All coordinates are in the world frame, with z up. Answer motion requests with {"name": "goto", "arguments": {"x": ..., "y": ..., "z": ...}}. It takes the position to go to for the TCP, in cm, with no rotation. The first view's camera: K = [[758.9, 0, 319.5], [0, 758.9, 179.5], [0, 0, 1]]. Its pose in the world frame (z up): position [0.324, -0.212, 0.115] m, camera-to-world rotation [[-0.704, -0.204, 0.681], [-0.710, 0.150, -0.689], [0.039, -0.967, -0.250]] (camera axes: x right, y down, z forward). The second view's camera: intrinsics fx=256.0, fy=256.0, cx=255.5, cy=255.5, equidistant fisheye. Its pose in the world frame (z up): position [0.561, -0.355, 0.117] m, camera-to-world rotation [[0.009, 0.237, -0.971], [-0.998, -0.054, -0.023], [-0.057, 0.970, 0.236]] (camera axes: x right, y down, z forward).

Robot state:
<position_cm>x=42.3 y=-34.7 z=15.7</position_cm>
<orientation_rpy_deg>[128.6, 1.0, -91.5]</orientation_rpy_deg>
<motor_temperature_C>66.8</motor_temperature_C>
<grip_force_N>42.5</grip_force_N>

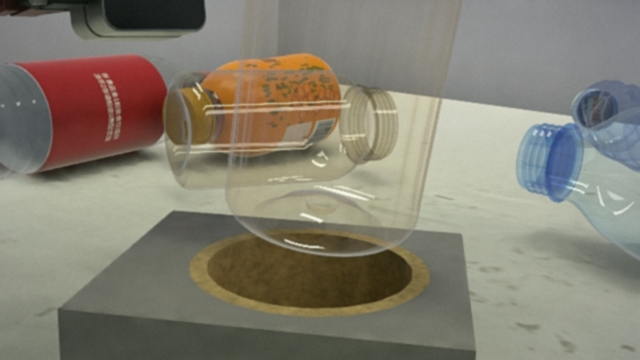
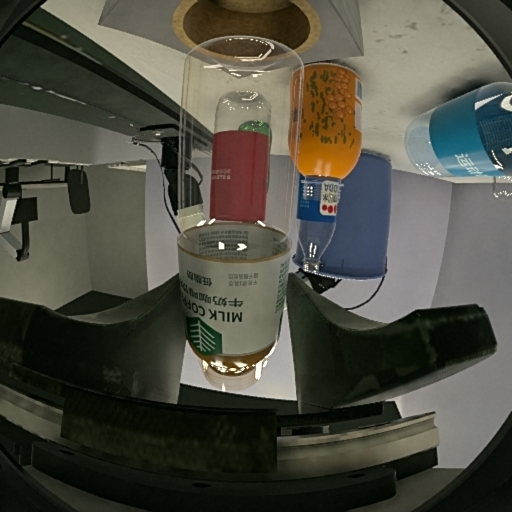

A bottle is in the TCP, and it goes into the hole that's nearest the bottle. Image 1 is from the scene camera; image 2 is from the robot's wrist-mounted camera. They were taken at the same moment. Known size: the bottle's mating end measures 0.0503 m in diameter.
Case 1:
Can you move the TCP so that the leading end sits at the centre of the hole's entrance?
{"name": "goto", "arguments": {"x": 42.5, "y": -34.7, "z": 14.4}}

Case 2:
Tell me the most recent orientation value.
[128.6, 1.0, -91.5]
